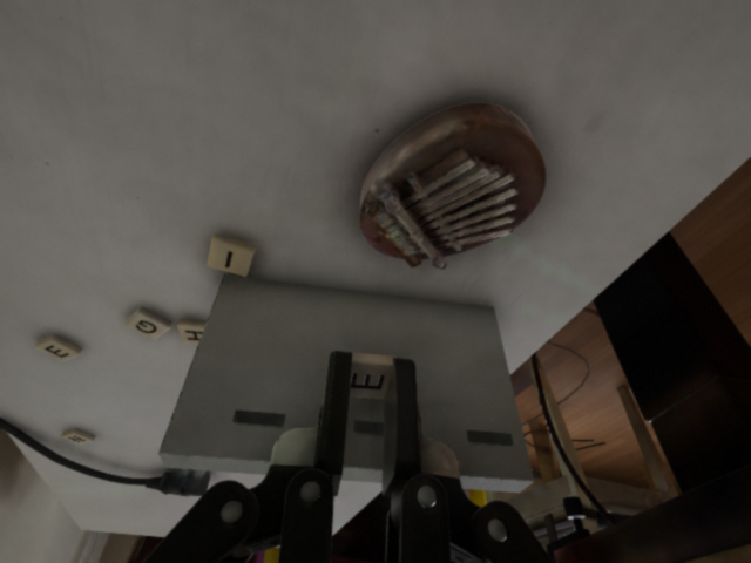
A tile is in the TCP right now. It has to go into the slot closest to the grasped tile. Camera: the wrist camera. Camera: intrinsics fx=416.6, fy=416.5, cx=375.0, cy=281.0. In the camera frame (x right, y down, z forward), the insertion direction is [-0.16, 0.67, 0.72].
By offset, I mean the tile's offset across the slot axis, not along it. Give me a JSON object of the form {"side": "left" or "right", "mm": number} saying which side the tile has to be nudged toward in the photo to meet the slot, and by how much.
{"side": "right", "mm": 10.0}

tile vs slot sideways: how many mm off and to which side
10.0 mm, left

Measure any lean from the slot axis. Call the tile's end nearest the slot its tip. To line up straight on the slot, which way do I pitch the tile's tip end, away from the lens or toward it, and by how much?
Away from the lens, 7°

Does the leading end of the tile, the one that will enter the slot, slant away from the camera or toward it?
toward

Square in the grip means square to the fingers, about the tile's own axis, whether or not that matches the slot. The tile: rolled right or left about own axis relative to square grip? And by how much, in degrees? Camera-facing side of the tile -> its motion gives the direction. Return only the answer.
right, 2°

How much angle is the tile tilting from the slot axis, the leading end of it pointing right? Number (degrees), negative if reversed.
3
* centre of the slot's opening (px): (378, 428)
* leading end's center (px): (362, 393)
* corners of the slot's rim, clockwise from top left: (354, 420), (401, 424), (402, 437), (353, 433)
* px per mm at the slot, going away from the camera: 2.3
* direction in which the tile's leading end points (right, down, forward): [-0.15, 0.77, 0.62]
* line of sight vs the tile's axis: 36°
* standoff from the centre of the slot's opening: 24.2 mm
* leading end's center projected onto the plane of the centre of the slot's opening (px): (354, 421)
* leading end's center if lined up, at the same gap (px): (389, 400)
